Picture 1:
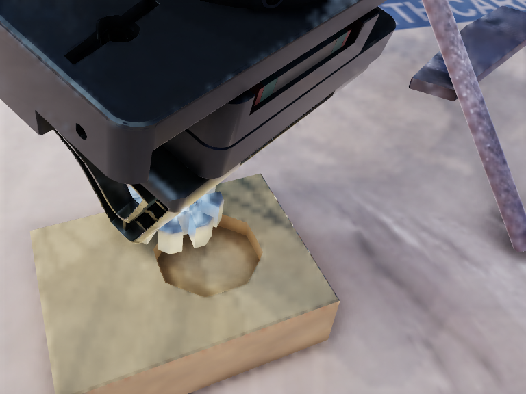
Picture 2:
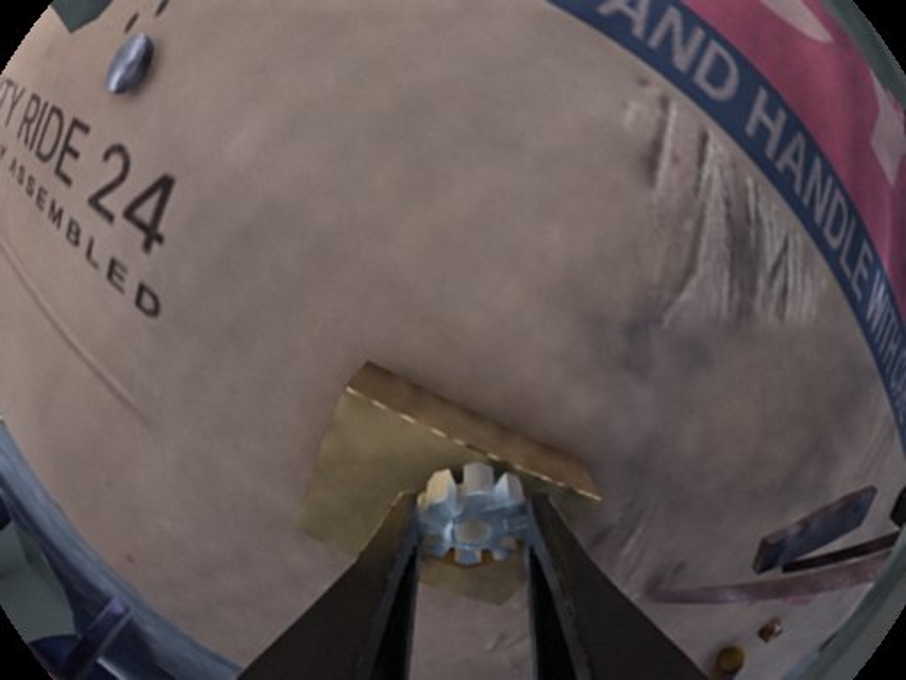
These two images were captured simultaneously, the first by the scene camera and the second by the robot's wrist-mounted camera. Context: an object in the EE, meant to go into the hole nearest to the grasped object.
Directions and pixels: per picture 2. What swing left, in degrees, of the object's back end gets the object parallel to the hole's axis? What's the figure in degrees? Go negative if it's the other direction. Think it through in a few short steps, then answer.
Leading end at (472, 502)
10 mm back along its center line: (473, 527)
If it were straight, that would be at (473, 525)
The difference has a component of 0.1 px right
At about 3.65 px/mm, that's 0.1 / 3.65 = 0.0 mm
Its back end leans asin(0.0 / 10) = 0° that way
Answer: 0
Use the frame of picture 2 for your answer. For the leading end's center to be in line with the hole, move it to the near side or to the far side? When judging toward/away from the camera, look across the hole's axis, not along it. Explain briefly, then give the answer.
Picture 2: leading end at (472, 502), hole at (468, 533)
Picture 1: leading end at (174, 216), hole at (208, 250)
Let g be the gap along the axis, d the offset away from picture 2's camera, and s the offset to the right in picture 2
s ≈ 1.3 mm
In picture 2 it looks -9.4 mm out along the axis: 0.7 g + 0.72 d - 0.01 s = -9.4
In picture 1 it looks 12.5 mm out along the axis: 0.62 g - 0.53 d + 0.57 s = 12.5
Solving: g = 4.3 mm, d = -17.2 mm
Answer: Far side
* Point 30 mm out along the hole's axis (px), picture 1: (207, 189)
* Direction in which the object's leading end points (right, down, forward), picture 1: [-0.15, 0.65, 0.75]
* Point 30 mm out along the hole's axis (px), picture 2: (469, 605)
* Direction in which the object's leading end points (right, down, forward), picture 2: [0.03, -0.34, 0.94]
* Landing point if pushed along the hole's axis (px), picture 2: (472, 494)
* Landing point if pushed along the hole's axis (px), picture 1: (175, 224)
